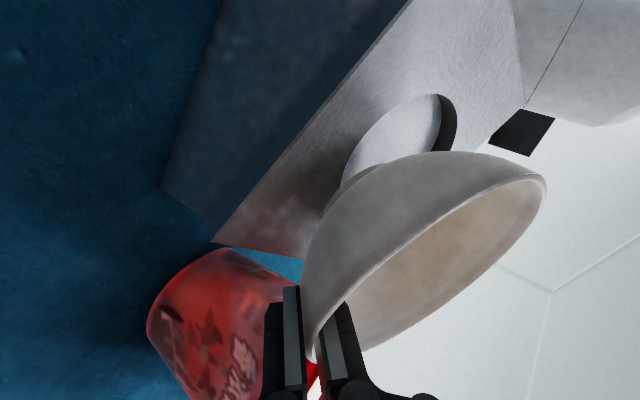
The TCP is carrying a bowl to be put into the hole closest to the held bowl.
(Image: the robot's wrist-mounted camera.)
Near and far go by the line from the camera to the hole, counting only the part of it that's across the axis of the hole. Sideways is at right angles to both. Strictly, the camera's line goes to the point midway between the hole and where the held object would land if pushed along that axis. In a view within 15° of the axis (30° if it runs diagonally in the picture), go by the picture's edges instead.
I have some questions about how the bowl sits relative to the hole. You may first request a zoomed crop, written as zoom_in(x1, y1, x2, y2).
zoom_in(230, 20, 580, 370)
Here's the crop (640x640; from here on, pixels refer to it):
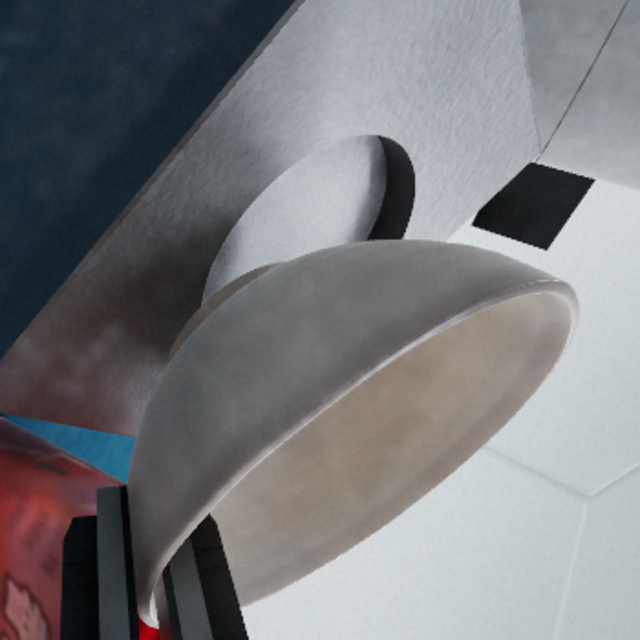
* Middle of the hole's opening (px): (312, 262)
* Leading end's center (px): (246, 339)
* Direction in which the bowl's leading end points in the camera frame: [-0.45, -0.66, 0.61]
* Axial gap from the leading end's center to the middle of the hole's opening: 10 mm
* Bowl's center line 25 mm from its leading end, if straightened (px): (296, 400)
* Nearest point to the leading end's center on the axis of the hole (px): (332, 281)
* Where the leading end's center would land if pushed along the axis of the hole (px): (229, 317)

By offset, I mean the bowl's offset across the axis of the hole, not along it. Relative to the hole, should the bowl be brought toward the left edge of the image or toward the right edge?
It should be brought toward the right edge.

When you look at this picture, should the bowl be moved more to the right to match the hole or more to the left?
right
